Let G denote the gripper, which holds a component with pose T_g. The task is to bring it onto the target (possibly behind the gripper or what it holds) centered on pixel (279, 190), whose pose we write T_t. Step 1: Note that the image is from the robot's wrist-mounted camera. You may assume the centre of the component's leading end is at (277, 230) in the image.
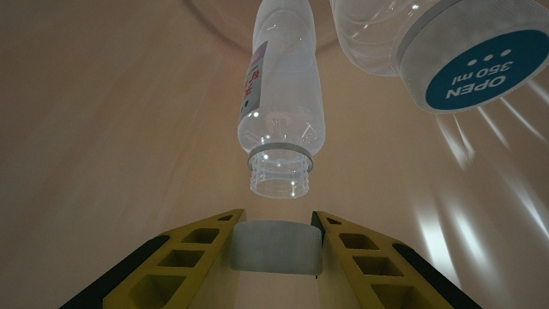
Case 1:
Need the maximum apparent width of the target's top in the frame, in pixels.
59 px

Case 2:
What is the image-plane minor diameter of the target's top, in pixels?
22 px

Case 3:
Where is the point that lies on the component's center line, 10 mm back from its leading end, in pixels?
(275, 258)

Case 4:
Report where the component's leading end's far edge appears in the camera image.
(277, 236)

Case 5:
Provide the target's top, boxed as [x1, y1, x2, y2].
[249, 177, 308, 199]

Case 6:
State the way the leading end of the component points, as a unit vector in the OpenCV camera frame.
[0.05, -0.85, 0.53]

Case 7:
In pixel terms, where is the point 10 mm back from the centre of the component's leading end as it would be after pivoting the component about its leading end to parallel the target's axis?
(276, 258)

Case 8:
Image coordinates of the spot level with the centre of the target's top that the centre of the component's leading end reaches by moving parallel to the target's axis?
(278, 186)

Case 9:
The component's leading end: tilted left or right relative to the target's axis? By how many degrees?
right, 0.6 degrees

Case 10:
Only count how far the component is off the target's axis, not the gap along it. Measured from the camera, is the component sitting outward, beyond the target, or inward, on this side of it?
Inward
